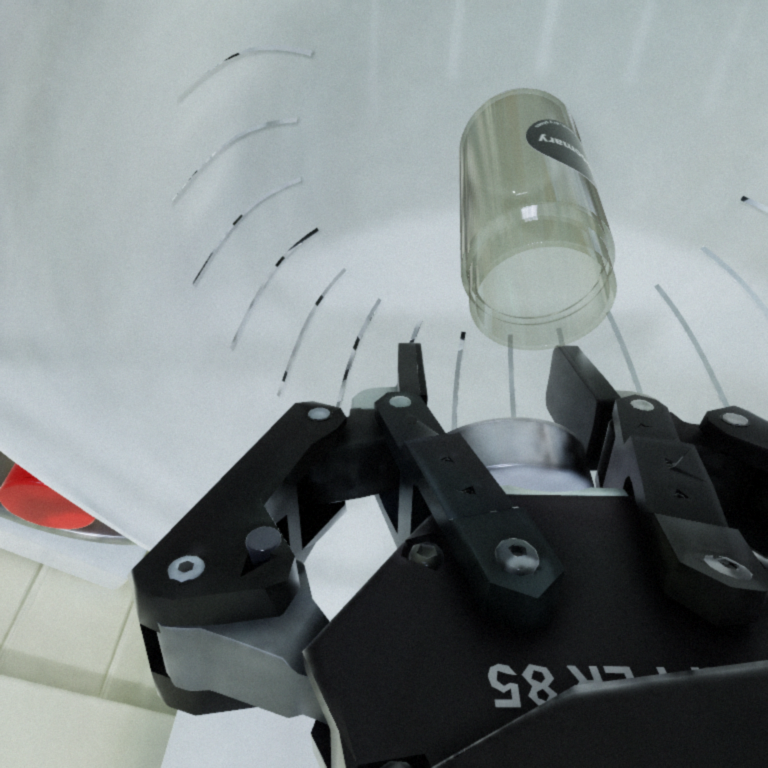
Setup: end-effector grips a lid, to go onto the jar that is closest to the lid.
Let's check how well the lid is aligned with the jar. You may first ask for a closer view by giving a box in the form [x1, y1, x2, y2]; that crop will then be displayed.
[380, 170, 760, 550]
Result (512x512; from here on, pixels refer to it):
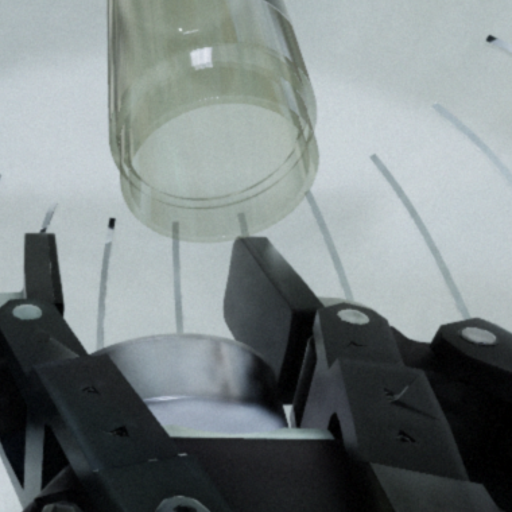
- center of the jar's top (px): [217, 177]
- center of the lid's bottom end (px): [161, 394]
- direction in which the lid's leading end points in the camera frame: [0.00, -0.78, 0.62]
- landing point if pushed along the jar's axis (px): [153, 271]

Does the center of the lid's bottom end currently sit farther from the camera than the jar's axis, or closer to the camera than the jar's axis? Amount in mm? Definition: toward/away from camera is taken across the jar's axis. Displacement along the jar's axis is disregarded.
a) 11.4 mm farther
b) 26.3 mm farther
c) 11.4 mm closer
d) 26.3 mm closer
b

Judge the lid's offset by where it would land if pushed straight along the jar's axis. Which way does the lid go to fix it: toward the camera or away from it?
Toward the camera, 26.3 mm.

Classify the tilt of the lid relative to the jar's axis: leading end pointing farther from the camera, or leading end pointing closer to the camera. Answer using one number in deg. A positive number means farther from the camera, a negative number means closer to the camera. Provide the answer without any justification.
-3

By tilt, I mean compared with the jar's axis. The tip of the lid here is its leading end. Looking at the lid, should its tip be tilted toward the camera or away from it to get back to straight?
away

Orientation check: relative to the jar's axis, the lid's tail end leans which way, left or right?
right
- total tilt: 5°
